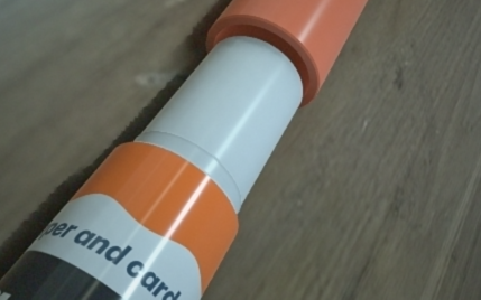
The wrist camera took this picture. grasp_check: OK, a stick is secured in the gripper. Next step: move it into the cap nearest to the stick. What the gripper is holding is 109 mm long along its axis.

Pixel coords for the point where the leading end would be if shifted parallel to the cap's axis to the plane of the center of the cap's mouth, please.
(258, 72)
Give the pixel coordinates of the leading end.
(254, 79)
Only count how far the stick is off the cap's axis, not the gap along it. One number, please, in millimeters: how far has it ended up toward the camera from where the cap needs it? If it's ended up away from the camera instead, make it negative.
-1.7 mm
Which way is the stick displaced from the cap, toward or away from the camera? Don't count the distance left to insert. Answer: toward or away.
away
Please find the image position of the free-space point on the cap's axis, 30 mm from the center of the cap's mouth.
(181, 184)
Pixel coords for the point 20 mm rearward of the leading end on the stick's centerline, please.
(207, 146)
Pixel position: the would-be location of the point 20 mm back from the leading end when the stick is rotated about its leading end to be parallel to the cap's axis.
(205, 153)
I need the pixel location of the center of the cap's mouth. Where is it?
(259, 67)
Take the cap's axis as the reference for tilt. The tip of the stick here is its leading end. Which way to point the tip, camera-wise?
Toward the camera.
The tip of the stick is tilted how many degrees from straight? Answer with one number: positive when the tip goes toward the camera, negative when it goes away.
-7°
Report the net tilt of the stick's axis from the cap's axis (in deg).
7
